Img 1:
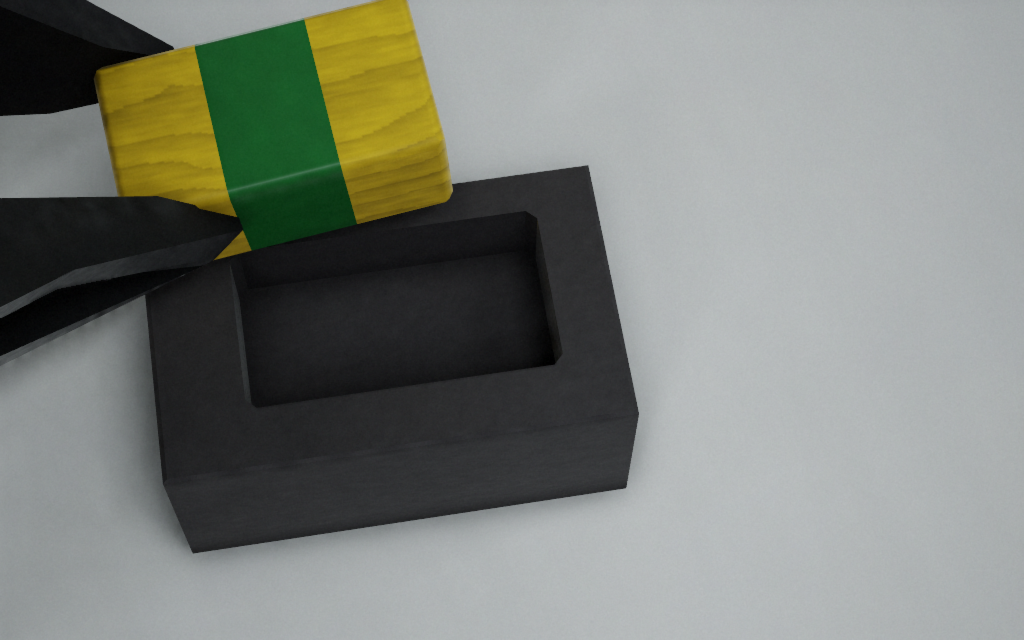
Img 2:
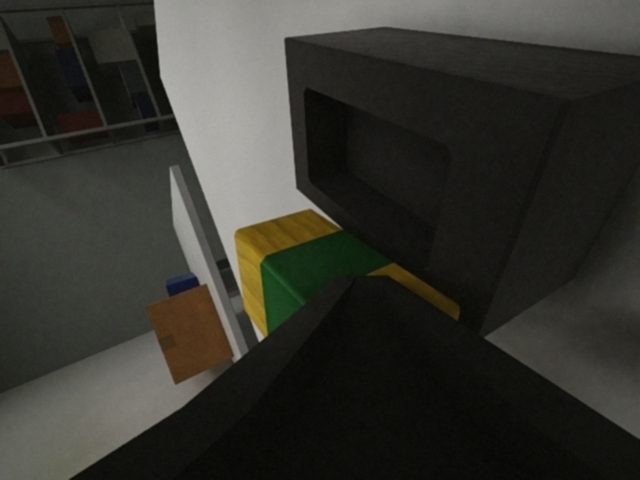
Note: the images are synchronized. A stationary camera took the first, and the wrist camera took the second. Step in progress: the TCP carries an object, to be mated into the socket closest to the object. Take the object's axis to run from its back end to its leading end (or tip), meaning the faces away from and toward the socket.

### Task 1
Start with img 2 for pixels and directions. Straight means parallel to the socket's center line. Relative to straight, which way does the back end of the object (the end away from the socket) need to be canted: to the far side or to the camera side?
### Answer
Far side

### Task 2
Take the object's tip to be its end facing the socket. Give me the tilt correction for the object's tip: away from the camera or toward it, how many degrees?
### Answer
Toward the camera, 6°

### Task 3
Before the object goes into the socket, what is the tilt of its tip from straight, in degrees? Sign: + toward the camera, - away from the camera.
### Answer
-6°

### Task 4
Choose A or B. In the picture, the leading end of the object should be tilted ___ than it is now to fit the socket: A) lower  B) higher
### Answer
B

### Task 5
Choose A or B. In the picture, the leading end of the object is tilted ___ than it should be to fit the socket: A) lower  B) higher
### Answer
A

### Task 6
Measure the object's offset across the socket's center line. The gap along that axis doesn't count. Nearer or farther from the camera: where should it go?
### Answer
nearer

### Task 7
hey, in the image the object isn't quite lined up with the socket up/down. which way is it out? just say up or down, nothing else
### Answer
down

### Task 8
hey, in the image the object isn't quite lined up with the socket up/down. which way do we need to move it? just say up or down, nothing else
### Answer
up

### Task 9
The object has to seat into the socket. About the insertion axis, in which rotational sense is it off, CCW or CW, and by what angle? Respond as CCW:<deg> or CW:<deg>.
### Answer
CCW:5
